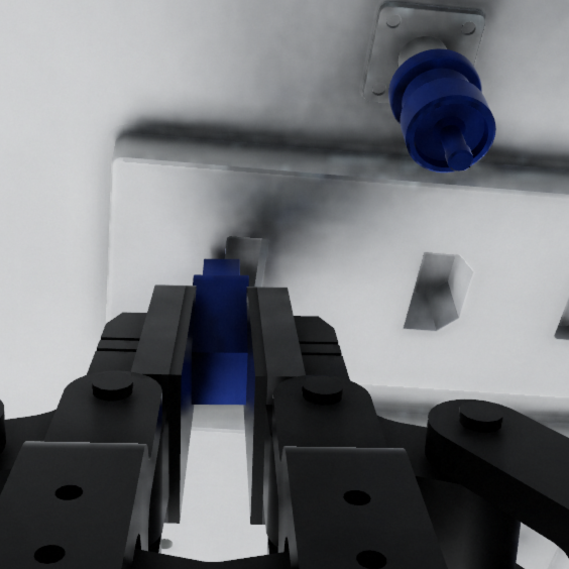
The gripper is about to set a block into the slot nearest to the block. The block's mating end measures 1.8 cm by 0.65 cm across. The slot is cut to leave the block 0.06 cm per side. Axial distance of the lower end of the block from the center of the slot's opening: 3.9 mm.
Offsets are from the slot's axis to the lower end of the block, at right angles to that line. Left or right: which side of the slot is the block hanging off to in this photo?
left
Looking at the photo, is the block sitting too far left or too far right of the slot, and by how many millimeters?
Too far left, 3.9 mm
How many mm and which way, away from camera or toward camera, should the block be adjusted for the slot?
2.3 mm toward the camera.
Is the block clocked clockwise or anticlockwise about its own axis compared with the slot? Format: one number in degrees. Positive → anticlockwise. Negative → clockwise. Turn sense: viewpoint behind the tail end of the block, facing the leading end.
5
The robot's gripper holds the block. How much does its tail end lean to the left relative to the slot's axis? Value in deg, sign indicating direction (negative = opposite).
0
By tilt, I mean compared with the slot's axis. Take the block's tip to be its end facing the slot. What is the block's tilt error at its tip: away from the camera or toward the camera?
The tip is off by 14° away from the camera.
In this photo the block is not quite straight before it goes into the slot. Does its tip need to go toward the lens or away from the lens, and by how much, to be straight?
Toward the lens, 14°
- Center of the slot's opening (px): (242, 280)
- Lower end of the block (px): (221, 303)
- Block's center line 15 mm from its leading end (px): (220, 344)
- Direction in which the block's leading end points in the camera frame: [-0.01, -0.36, 0.93]
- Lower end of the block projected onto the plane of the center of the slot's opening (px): (221, 290)
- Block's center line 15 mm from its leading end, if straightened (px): (221, 361)
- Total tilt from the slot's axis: 14°
